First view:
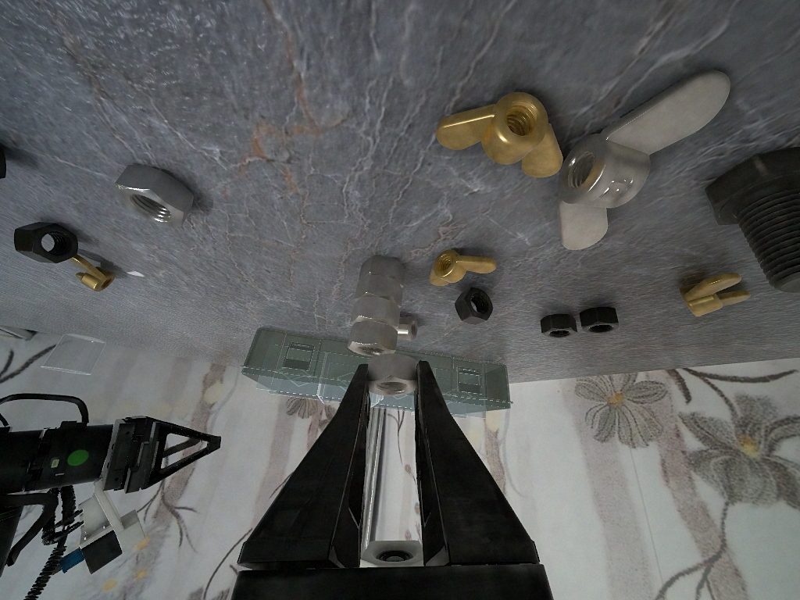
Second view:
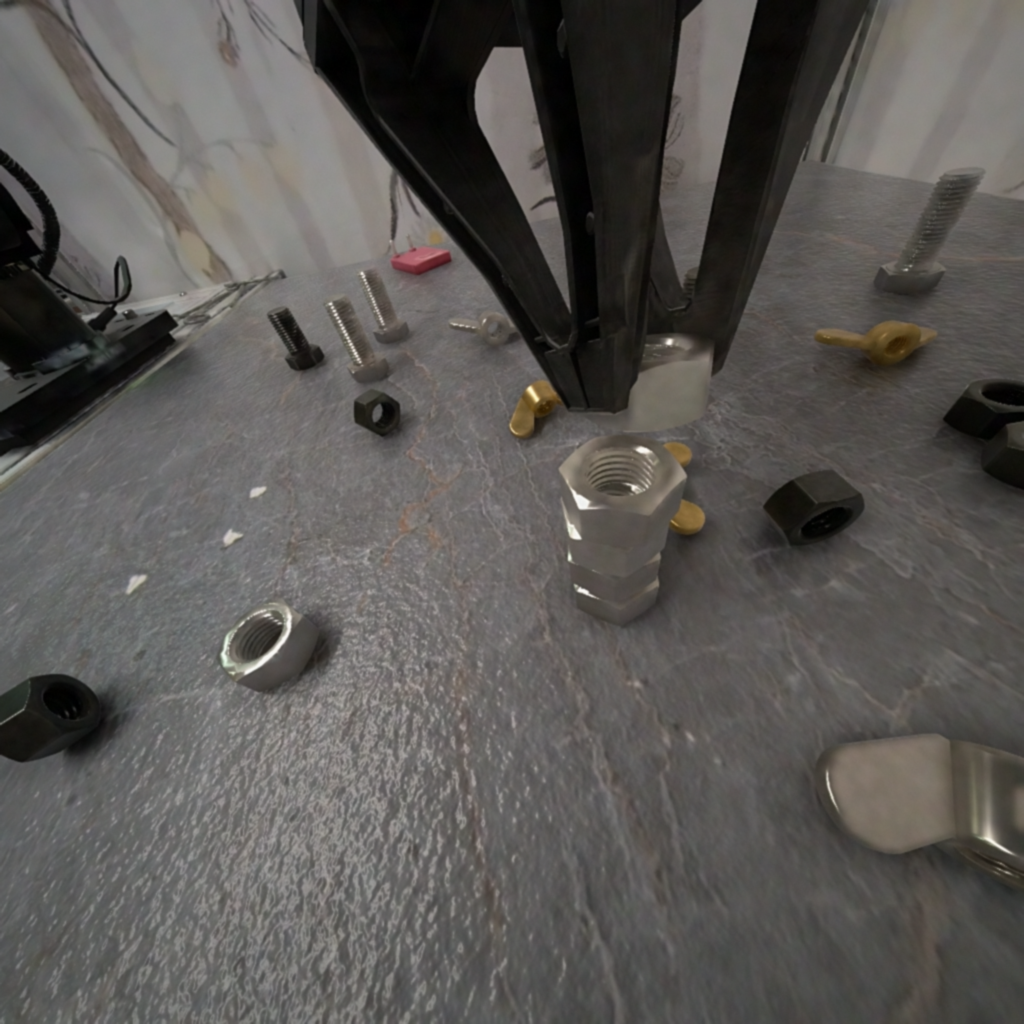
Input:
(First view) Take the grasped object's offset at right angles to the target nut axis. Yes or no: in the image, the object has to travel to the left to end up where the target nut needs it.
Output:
Yes

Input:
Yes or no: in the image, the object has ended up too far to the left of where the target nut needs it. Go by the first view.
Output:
No

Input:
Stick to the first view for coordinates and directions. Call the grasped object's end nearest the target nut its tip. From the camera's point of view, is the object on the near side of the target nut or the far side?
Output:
The near side.

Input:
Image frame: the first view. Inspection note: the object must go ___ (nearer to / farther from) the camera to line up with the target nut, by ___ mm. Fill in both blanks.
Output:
Farther from, 5.6 mm

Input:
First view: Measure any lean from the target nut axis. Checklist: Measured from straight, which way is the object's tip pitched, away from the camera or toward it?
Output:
The tip is pitched 12.0° away from the camera.

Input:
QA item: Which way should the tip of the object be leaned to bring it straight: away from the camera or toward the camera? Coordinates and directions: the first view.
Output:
The tip should be leaned 12.0° toward the camera.

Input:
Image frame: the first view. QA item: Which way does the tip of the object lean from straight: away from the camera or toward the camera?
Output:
The tip leans 12.0° away from the camera.

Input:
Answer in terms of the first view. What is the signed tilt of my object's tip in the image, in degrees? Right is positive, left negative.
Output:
-5.7°

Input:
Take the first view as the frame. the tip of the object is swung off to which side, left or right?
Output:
left
